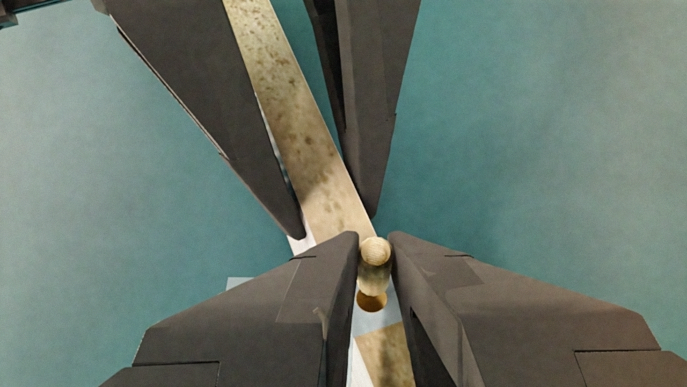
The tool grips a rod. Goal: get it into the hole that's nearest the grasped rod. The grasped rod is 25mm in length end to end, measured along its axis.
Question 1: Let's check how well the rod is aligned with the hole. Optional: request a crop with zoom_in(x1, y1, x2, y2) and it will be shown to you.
zoom_in(280, 150, 450, 320)
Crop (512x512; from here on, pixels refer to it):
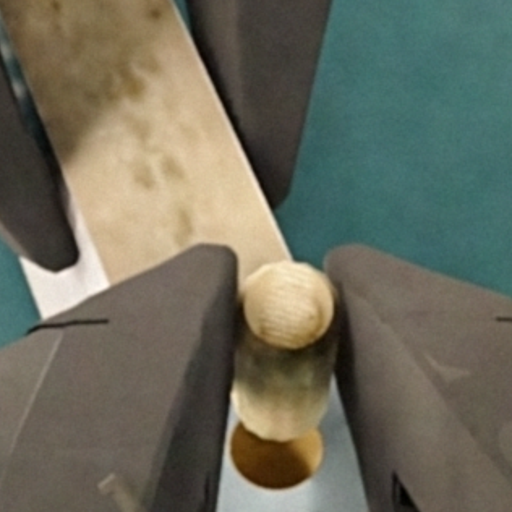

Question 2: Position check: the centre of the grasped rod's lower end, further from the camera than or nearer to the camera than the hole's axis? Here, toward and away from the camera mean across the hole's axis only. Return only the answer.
further

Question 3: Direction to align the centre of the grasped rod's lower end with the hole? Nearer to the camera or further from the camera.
nearer

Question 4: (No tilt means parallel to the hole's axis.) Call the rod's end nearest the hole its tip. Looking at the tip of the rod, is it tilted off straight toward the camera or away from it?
Away

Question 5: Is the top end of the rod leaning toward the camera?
Yes

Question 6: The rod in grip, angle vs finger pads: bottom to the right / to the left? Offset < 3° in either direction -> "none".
none
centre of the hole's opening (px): [275, 447]
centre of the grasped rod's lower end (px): [280, 398]
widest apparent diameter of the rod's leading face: 96 px
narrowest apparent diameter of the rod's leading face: 91 px
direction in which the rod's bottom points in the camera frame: [0.01, 0.38, 0.92]
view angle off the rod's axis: 15.8°
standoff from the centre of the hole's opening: 5.3 mm
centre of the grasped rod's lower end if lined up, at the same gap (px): [277, 419]
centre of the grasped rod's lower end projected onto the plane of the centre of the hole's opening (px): [278, 427]
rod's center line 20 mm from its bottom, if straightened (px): [287, 275]
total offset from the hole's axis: 1.9 mm
